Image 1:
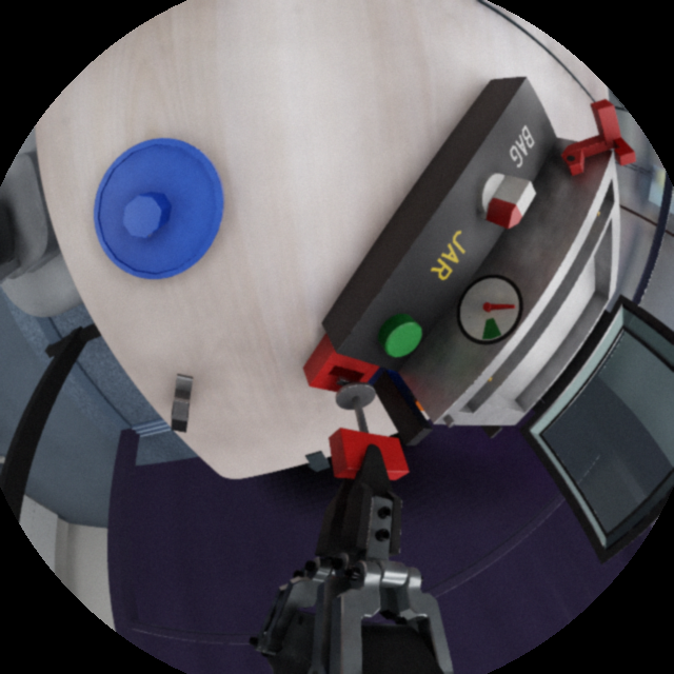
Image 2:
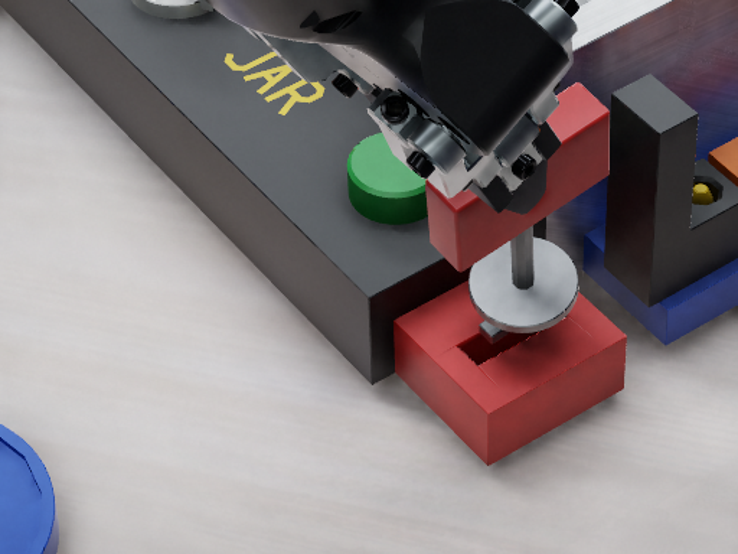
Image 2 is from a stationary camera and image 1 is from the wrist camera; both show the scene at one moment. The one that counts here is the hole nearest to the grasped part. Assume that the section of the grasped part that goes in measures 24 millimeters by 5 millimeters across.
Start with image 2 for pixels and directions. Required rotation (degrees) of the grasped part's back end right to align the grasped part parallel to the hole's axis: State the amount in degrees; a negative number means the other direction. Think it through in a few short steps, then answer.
Leading end at (524, 316)
30 mm back along its center line: (521, 244)
If it were straight, that would be at (526, 226)
The difference has a component of 4.1 px left
At about 4.31 px/mm, that's 4.1 / 4.31 = 1.0 mm
Its back end leans asin(1.0 / 30) = 2° that way, so its leading end points right
Answer: 2

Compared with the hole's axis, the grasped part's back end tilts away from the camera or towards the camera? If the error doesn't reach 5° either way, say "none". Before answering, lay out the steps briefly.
If it were straight, the grasped part would be seen about 44° from end-on
It's seen about 34° from end-on
Its back end leans 44 - 34 = 10° towards the camera, so its leading end points away from the camera
Answer: towards

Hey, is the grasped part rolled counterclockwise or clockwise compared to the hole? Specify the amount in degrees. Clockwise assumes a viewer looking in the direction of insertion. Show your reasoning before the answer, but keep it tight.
Across its leading end, its midline runs from (486, 341) to (563, 290)
Matched to the hole, that would run from (485, 341) to (563, 290)
So it's rolled about 1° counterclockwise
Answer: counterclockwise, 1°

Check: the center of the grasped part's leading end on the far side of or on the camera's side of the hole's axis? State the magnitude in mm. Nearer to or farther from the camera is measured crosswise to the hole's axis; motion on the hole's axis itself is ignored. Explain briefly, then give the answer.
Image 2: leading end at (524, 316), hole at (512, 330)
Image 1: leading end at (351, 381), hole at (347, 374)
Let g be the gap along the axis, d the offset away from image 2's camera, and s the offset to the right in image 2
s ≈ 2.9 mm
In image 2 it looks 3.5 mm out along the axis: 0.69 g + 0.73 d = 3.5
In image 1 it looks 0.3 mm across the axis (right is positive): 1.0 d - 0.03 s = 0.3
Solving: g = 4.7 mm, d = 0.4 mm
Answer: far side, 0.4 mm

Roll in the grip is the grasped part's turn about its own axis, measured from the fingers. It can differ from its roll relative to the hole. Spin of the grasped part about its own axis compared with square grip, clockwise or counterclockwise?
clockwise
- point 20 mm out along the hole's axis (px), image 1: (358, 395)
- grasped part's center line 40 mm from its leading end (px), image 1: (364, 431)
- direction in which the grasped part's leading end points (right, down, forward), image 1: [-0.14, -0.62, 0.77]
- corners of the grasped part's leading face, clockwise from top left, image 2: (480, 335), (557, 284), (568, 296), (492, 348)
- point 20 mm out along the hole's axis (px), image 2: (513, 272)
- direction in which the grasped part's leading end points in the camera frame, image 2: [0.07, 0.57, 0.82]
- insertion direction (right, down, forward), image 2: [0.03, 0.70, 0.71]
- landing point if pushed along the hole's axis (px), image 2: (524, 329)
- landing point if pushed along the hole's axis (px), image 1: (349, 376)
